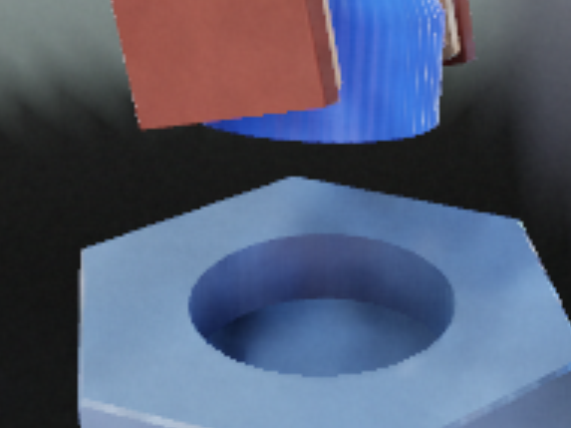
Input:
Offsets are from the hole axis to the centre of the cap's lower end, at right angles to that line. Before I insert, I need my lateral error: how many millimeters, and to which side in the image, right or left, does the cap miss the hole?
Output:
1.2 mm, left
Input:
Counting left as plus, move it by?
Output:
-1.2 mm
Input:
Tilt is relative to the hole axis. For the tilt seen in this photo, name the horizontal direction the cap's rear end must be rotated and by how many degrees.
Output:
Left, 3°
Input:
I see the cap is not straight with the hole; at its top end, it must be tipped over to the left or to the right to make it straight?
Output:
It must be tipped to the left.
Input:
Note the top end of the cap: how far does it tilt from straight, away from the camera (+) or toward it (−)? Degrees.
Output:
14°
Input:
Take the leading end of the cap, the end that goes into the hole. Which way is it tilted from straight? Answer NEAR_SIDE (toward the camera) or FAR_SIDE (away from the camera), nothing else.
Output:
NEAR_SIDE
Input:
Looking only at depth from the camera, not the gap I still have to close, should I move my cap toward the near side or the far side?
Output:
Toward the near side.
